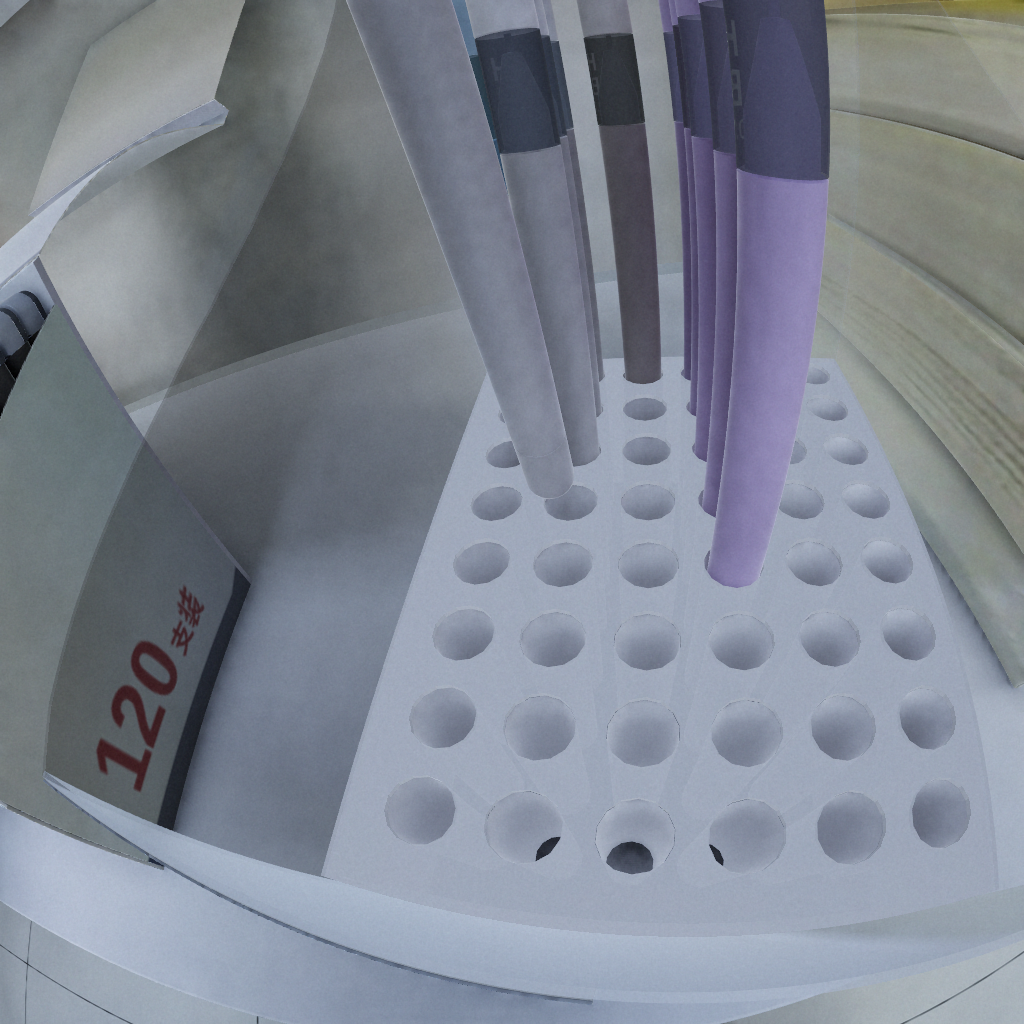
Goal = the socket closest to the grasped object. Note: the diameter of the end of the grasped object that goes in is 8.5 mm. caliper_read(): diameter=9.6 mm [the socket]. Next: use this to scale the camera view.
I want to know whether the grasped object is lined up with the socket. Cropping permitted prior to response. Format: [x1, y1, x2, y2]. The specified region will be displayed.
[430, 300, 680, 550]
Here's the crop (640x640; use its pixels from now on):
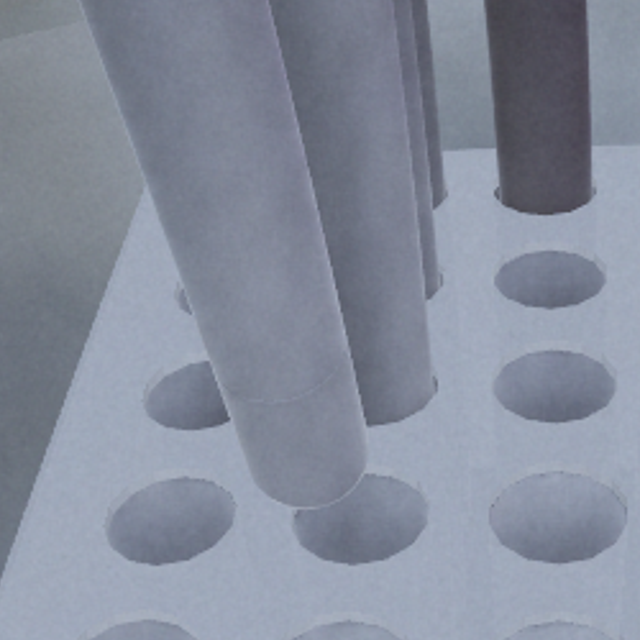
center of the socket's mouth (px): (359, 512)
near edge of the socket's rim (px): (369, 563)
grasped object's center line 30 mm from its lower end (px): (220, 150)
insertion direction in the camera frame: [0.19, 0.68, 0.71]
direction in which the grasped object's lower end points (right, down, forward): [0.22, 0.51, 0.83]
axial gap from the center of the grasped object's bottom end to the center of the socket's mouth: 2.0 mm
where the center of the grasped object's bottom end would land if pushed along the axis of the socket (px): (315, 485)
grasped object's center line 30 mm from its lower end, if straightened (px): (237, 81)
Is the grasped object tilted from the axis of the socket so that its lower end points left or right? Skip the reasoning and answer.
right
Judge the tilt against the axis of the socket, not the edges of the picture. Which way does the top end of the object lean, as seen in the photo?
Left
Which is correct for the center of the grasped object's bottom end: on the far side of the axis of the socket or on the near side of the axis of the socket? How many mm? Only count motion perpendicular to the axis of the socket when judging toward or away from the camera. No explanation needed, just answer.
far side, 3.4 mm
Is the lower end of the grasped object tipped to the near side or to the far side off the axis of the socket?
far side
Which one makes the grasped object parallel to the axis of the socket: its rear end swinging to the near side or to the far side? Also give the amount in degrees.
far side, 12°
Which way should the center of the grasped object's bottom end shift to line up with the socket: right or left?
right
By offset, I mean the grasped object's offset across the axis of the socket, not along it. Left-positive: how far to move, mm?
-2.8 mm
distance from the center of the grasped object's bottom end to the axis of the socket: 4.4 mm
